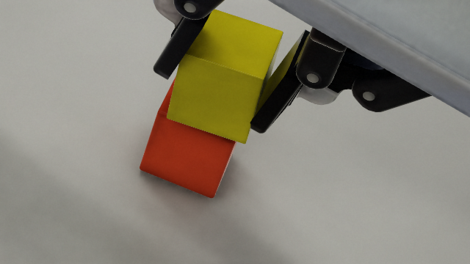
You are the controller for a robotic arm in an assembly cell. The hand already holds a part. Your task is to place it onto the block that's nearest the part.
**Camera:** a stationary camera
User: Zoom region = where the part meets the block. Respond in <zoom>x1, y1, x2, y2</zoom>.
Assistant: <zoom>50, 0, 270, 220</zoom>
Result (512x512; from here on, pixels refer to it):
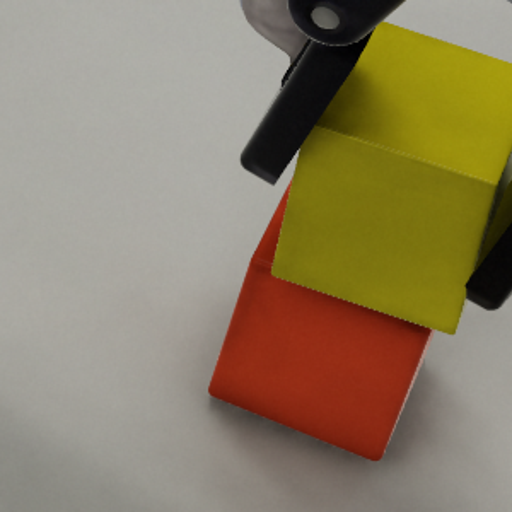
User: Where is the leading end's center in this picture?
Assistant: (387, 248)
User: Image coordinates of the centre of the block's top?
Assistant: (366, 238)
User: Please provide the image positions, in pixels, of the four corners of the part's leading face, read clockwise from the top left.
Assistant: (323, 163), (500, 221), (454, 338), (269, 276)
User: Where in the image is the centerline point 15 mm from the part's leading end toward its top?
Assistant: (407, 173)
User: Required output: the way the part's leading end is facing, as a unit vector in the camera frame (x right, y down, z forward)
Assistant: [-0.21, 0.74, 0.64]
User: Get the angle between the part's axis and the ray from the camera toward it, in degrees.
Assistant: 51
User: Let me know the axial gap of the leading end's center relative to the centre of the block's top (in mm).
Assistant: 3.6
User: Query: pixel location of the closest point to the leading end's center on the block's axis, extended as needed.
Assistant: (372, 220)
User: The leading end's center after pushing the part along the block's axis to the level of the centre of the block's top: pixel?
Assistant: (381, 265)
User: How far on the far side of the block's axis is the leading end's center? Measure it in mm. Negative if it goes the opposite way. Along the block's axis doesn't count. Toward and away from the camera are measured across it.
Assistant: -5.2
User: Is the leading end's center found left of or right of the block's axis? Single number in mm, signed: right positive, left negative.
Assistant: 3.6
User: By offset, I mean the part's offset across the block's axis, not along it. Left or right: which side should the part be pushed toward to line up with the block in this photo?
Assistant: left
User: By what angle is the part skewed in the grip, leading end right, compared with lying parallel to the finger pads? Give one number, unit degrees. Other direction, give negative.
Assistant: 14
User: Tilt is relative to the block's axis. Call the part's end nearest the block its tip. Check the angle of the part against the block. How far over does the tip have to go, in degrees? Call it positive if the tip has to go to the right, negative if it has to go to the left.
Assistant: -3°
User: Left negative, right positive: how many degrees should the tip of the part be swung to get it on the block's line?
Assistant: -3°
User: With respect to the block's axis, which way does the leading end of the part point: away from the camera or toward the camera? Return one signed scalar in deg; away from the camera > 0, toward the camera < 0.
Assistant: -1
